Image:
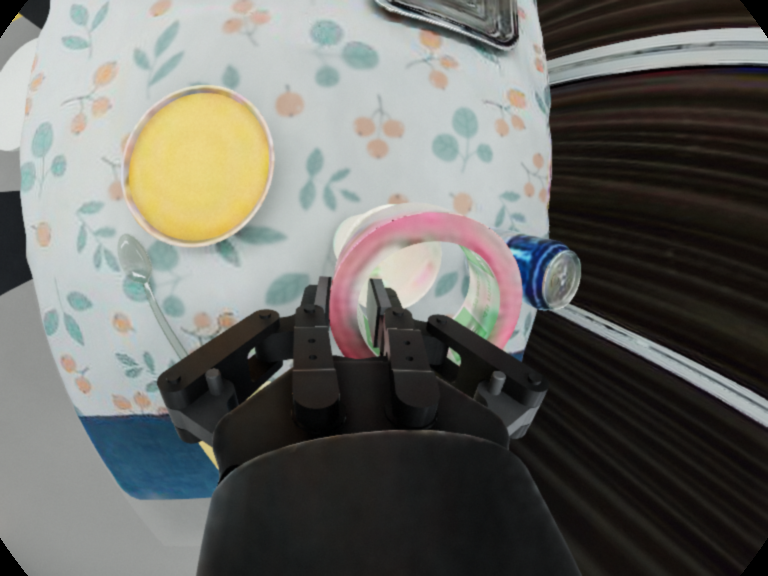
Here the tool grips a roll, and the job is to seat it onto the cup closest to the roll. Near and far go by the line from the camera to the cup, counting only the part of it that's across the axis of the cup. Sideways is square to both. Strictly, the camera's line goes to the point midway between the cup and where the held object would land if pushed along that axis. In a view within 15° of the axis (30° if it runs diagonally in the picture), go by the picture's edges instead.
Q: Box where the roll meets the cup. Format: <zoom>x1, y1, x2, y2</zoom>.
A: <zoom>300, 120, 560, 380</zoom>
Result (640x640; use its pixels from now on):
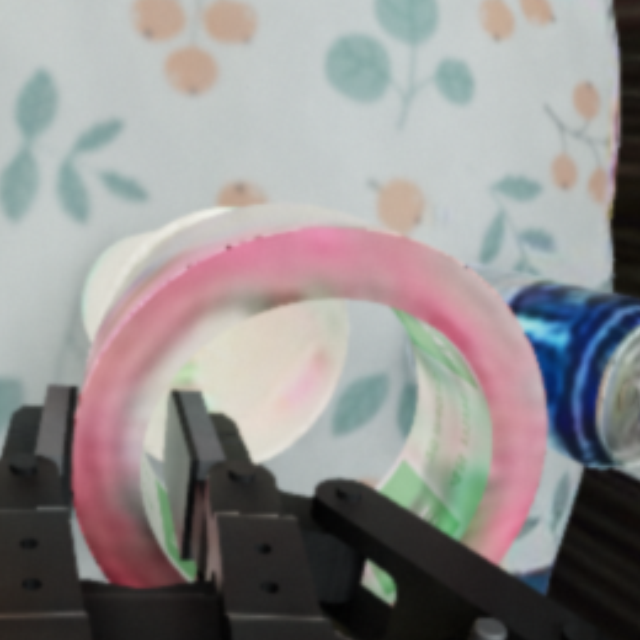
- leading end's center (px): (281, 405)
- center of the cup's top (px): (231, 344)
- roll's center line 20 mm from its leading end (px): (299, 433)
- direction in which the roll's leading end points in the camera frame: [-0.12, -0.35, 0.93]
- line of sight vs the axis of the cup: 25 deg
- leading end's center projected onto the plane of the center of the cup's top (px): (247, 384)
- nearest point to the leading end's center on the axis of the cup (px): (264, 361)

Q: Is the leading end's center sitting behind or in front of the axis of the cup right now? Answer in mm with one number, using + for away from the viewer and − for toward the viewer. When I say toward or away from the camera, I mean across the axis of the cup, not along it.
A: 10.8

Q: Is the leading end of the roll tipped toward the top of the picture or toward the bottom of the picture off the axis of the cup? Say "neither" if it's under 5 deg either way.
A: up

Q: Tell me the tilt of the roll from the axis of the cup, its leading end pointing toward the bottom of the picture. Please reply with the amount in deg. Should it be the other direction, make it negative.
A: -10

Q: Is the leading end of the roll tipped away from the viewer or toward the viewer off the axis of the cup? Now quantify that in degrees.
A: 10 deg away

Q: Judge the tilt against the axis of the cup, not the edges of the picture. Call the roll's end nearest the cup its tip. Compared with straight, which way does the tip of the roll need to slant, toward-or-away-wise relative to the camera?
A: Toward the camera
